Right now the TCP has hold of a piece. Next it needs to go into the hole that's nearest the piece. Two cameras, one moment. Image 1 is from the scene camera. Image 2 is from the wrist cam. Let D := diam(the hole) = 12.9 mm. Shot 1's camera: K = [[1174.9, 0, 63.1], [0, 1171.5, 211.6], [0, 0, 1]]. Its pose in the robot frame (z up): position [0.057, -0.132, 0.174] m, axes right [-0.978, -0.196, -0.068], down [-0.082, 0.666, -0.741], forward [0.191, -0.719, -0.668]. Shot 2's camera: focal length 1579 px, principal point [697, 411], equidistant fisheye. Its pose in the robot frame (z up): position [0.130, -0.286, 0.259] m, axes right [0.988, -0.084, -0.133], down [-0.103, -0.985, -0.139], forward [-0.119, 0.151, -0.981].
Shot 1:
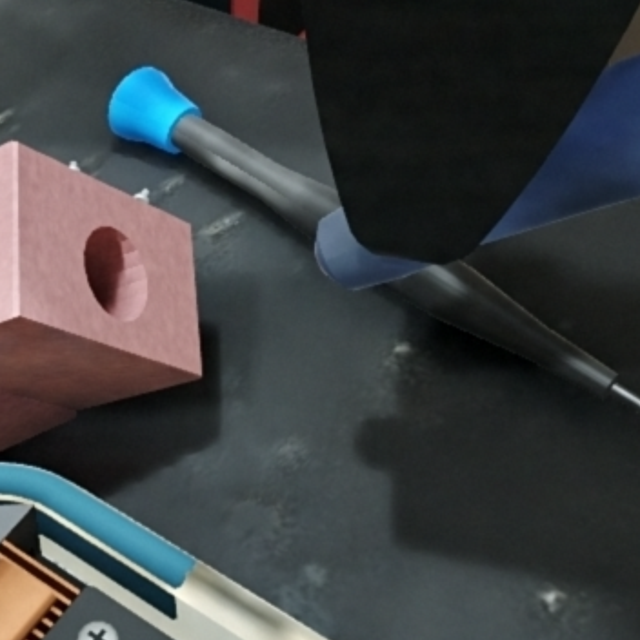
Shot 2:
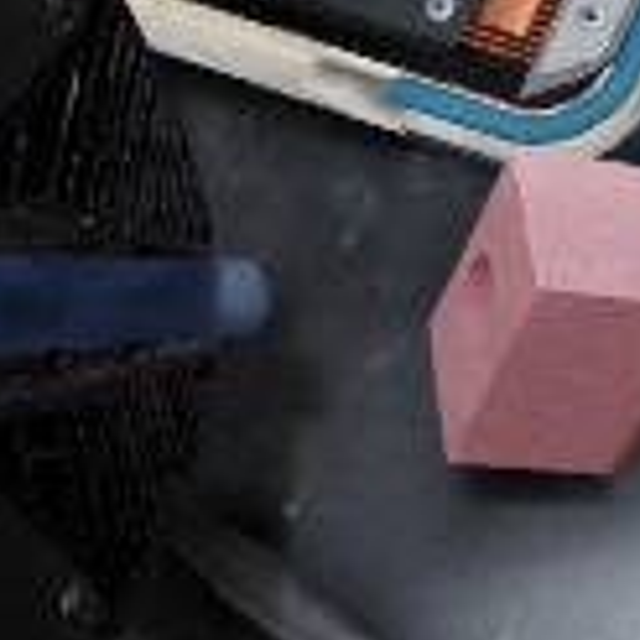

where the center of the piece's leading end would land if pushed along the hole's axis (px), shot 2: [455, 318]
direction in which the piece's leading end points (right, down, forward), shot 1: [-0.75, 0.39, 0.53]
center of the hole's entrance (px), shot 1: [116, 273]
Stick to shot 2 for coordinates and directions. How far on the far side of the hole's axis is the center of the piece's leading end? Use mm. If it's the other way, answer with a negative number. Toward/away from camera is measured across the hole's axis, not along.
8
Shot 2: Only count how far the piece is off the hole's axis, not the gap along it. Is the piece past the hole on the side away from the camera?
Yes
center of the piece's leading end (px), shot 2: [267, 297]
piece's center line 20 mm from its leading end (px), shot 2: [116, 299]
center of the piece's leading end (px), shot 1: [324, 260]
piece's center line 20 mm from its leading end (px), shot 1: [479, 194]
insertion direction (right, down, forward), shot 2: [0.89, 0.09, 0.45]
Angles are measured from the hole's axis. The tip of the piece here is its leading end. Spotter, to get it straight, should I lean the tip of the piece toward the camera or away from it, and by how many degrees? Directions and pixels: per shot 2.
Toward the camera, 3°
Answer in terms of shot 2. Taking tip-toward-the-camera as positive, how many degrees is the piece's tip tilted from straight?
-3 degrees
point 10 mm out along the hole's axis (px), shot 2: [403, 295]
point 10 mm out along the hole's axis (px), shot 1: [177, 252]
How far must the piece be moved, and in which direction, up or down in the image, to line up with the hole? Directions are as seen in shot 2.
2 mm up
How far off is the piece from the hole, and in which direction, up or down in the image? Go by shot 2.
2 mm down
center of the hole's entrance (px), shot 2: [476, 303]
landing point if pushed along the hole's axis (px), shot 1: [154, 312]
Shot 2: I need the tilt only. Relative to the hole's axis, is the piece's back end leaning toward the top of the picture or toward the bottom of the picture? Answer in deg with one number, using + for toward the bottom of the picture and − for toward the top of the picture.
6
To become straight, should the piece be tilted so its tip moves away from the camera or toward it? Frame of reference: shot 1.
It should be tilted so its tip moves away from the camera.
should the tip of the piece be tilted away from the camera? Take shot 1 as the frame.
yes
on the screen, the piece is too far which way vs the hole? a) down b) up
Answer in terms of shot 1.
a
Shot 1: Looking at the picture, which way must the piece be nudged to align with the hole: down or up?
Up
